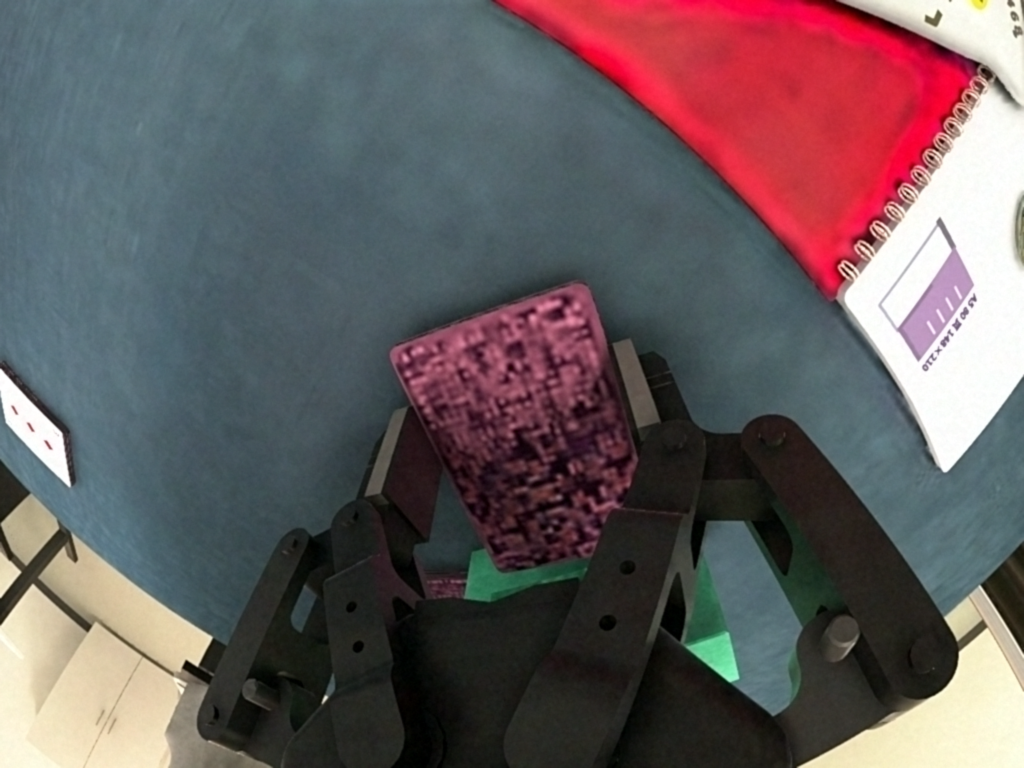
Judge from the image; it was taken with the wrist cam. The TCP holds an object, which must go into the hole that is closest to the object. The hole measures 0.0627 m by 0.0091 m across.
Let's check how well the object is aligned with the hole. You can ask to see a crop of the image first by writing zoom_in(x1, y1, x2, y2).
zoom_in(380, 260, 780, 660)
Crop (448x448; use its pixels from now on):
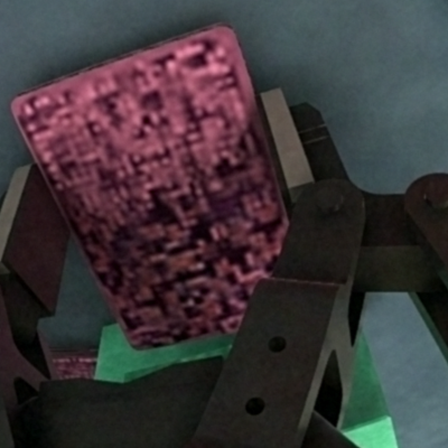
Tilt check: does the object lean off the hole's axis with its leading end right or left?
Left
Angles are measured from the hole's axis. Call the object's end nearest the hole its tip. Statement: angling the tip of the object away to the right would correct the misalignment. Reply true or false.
true
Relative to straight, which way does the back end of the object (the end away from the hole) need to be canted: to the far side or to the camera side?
Camera side
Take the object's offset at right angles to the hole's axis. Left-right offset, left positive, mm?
-10.2 mm
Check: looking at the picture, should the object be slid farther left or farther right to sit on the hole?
Farther left
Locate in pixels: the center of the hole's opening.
(205, 362)
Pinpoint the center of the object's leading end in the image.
(221, 329)
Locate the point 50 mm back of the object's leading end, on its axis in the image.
(169, 199)
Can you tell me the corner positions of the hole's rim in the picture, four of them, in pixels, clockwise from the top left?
(124, 373), (293, 325), (297, 345), (122, 393)
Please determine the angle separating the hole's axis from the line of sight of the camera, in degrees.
42°
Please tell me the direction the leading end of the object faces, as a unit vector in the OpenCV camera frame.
[0.35, 0.88, 0.32]
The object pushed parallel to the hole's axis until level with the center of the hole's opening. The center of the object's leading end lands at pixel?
(235, 351)
